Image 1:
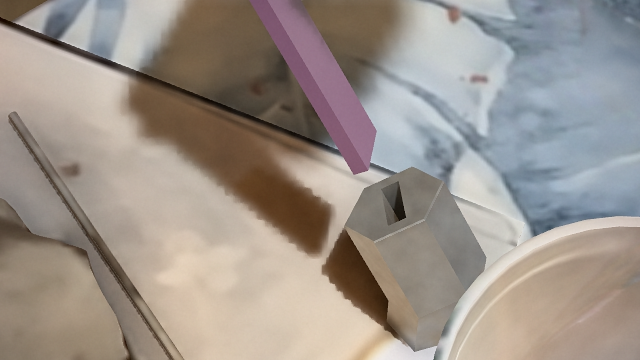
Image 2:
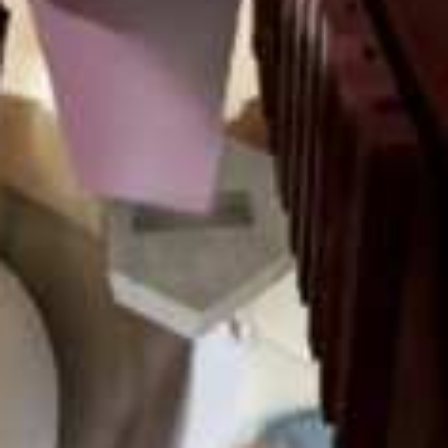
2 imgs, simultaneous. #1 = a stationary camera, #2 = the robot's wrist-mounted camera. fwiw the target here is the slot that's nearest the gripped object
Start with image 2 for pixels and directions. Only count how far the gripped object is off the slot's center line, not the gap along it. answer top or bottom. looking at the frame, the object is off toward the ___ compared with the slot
bottom
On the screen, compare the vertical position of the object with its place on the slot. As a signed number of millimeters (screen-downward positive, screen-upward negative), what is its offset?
+2.4 mm
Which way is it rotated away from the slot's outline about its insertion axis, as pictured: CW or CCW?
CW
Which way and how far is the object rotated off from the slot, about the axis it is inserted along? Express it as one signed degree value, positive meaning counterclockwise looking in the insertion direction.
-15°
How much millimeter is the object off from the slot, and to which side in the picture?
7.6 mm to the left
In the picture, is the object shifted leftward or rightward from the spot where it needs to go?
It's shifted leftward.
